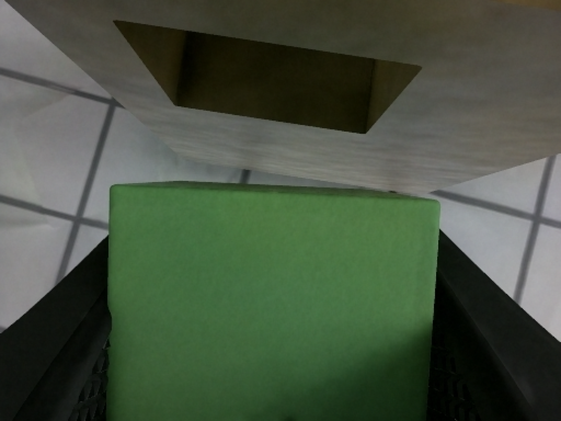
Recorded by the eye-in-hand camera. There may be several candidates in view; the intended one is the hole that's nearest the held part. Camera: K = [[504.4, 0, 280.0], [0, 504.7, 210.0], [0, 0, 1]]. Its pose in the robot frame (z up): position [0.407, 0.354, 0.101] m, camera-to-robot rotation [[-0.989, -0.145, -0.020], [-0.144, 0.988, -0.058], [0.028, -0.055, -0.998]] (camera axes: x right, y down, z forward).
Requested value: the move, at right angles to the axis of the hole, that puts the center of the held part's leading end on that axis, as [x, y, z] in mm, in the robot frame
[2.8, 0.0, -3.9]
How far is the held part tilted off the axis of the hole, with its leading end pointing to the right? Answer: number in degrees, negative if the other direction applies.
-6
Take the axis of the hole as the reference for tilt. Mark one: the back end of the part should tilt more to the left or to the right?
left
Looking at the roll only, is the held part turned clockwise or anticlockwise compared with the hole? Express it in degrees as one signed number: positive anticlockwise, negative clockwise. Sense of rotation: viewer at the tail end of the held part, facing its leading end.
-1
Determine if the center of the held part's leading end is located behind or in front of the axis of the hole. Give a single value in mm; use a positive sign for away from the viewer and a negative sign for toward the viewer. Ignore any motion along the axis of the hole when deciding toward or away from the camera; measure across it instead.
-3.9
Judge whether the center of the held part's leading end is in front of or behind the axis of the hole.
In front
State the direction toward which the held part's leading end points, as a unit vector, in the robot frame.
[0.10, -0.99, 0.12]
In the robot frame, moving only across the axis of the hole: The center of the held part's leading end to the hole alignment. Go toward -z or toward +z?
-z
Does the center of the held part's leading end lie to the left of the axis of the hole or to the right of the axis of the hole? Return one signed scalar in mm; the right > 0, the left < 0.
2.7
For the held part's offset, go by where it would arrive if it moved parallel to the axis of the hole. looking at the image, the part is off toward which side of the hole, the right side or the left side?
the right side
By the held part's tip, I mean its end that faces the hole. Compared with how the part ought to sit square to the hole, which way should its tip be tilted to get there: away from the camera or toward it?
Away from the camera
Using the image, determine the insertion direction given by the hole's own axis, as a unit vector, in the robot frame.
[0.00, -1.00, 0.00]
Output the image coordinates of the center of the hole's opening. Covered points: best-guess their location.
(269, 91)
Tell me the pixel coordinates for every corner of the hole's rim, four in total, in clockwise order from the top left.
(111, 19), (425, 65), (365, 134), (175, 106)
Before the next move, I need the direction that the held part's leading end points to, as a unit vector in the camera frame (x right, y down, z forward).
[0.05, -1.00, -0.07]
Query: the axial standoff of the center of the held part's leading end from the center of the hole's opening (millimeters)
14.0 mm
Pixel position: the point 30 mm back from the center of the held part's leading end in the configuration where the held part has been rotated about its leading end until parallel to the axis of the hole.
(242, 413)
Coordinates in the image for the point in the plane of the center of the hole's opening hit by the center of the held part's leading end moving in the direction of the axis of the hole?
(290, 86)
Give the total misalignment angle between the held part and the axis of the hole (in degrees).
9°
